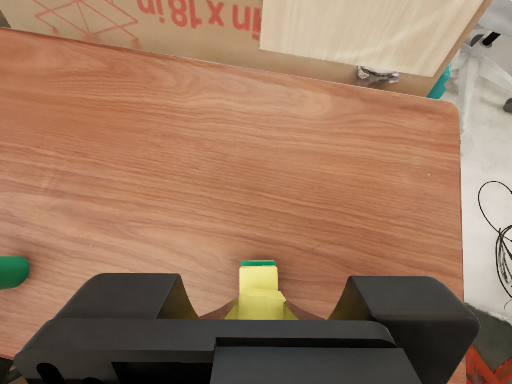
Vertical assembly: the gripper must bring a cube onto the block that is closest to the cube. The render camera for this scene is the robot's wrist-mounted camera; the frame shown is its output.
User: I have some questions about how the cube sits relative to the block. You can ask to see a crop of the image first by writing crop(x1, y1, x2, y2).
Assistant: crop(160, 204, 340, 384)
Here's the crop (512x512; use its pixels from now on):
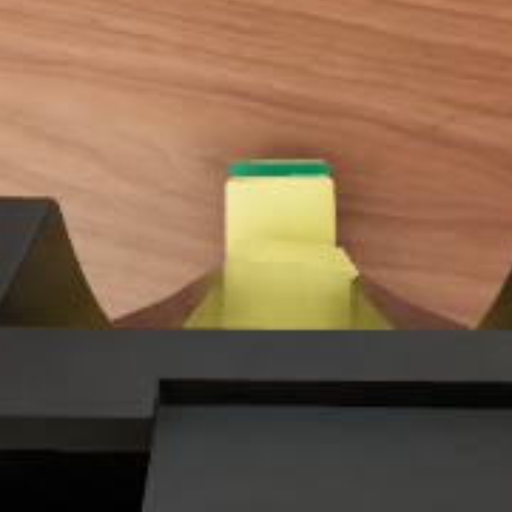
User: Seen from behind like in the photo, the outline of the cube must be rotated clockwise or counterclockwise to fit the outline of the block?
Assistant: counterclockwise
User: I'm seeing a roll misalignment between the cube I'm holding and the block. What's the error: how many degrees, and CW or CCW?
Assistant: 7° CW
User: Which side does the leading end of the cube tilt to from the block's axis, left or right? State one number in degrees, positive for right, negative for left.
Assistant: 0
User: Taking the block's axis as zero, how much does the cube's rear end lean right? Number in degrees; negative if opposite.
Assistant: 0
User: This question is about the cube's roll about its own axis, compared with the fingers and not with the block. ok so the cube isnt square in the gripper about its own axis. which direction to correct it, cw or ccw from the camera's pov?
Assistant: ccw
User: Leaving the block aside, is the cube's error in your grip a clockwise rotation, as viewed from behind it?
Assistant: Yes
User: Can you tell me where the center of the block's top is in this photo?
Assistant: (282, 304)
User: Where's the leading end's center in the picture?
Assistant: (282, 305)
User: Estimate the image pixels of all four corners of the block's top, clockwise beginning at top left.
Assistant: (225, 180), (334, 178), (345, 440), (225, 442)
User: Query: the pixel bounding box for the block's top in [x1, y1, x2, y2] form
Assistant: [225, 178, 345, 442]
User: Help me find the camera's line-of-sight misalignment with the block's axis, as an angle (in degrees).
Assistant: 13 degrees
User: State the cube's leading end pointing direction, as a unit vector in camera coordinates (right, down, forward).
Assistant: [0.01, 0.24, 0.97]
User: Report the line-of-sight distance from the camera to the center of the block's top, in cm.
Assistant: 18.6 cm
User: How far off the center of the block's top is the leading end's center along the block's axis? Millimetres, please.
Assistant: Unclear from nearly end-on: probably 0 to 8 mm. A side view would help.
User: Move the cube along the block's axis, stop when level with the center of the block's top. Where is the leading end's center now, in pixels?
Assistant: (282, 303)
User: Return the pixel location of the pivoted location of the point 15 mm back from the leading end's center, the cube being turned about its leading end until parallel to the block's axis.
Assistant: (283, 321)
